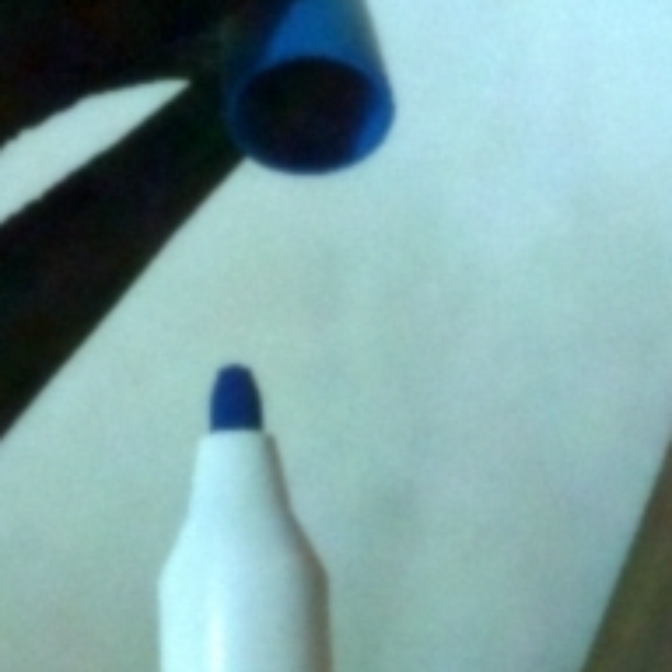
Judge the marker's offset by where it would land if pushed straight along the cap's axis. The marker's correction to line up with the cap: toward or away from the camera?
Toward
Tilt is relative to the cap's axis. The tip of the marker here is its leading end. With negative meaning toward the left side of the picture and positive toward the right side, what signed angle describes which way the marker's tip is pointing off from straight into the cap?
+2°
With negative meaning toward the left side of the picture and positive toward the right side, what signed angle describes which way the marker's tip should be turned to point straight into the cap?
-2°
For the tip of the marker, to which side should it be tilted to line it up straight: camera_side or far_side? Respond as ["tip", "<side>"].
["tip", "far_side"]
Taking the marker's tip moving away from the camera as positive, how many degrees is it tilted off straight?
-22°
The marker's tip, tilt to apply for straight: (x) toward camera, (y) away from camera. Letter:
y
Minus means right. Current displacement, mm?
8.1 mm
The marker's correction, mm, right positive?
8.1 mm
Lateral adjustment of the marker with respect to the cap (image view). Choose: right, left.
Right
